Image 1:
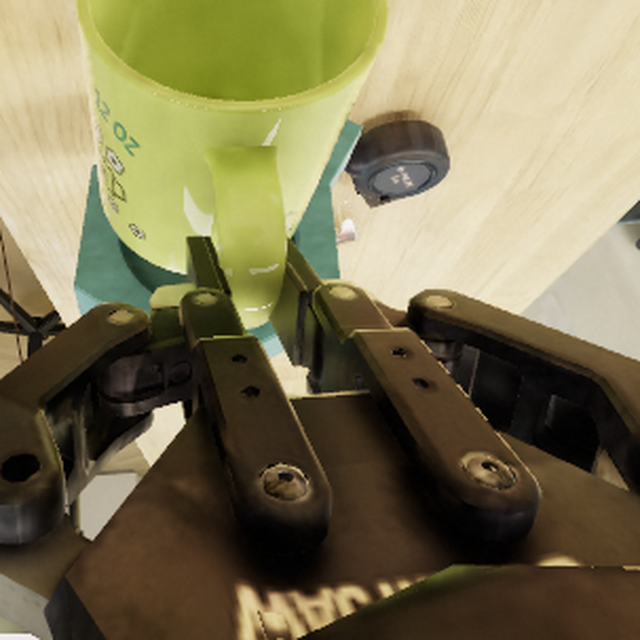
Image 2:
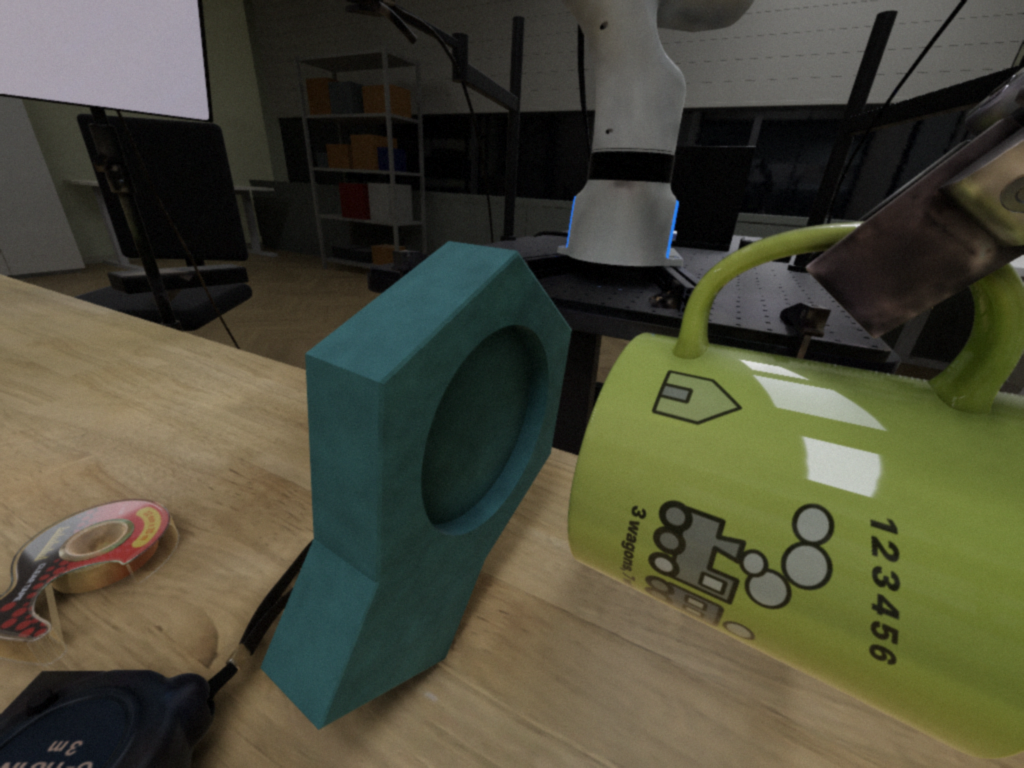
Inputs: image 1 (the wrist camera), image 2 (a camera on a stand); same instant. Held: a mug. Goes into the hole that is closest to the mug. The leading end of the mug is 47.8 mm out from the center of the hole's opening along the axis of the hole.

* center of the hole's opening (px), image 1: (208, 229)
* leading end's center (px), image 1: (202, 185)
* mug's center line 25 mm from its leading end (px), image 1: (207, 148)
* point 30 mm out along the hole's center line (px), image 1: (214, 193)
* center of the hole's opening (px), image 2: (497, 431)
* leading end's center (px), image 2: (617, 446)
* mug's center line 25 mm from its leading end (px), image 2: (689, 469)
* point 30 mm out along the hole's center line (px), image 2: (562, 457)
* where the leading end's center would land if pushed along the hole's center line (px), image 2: (508, 407)
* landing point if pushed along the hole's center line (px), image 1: (194, 244)

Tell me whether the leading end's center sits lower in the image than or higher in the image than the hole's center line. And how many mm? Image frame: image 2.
10.9 mm higher

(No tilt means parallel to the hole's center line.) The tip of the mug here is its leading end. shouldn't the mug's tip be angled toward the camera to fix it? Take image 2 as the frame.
yes

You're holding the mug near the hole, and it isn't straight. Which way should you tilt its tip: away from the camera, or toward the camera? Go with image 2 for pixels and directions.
toward

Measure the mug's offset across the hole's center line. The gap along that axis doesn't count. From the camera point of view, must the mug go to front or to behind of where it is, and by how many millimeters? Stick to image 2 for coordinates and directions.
To front, 1.6 mm

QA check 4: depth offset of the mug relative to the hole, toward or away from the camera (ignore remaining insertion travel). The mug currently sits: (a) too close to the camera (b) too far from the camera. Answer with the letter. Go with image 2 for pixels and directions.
b

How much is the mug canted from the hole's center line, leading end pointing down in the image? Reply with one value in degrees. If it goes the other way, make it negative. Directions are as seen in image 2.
+1.6
